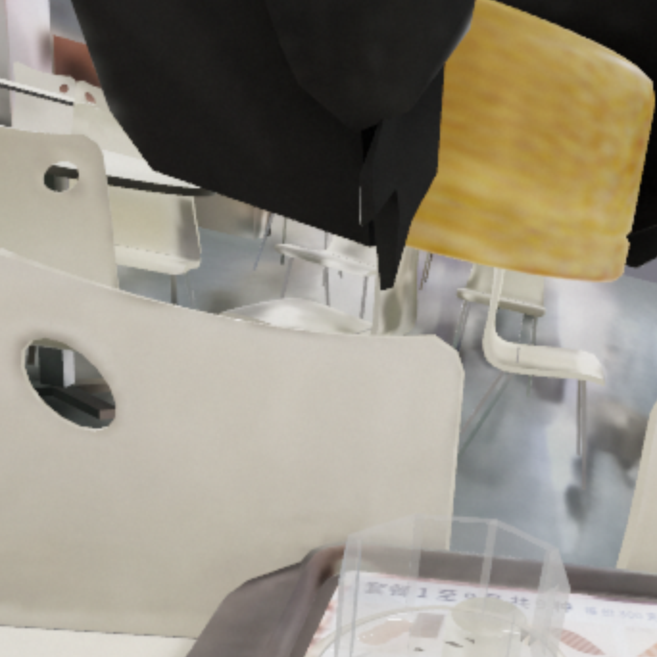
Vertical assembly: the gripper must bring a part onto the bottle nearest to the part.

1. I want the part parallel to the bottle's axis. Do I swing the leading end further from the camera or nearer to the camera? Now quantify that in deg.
Nearer, 1°
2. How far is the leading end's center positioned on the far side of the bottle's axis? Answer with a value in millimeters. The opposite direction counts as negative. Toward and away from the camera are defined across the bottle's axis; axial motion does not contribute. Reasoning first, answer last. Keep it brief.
Leading end at (465, 237), bottle at (461, 561)
Gap along the axis ≈ 32.5 mm
Pushed straight on, it lands at (425, 547)
Its miss has a component of 10.5 px further from the camera
Scale that way ≈ 4.48 px/mm
Offset = 10.5 / 4.48 = 2.3 mm
=> 2.3
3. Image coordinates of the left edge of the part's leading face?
(285, 192)
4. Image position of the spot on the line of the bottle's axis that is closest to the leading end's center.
(508, 250)
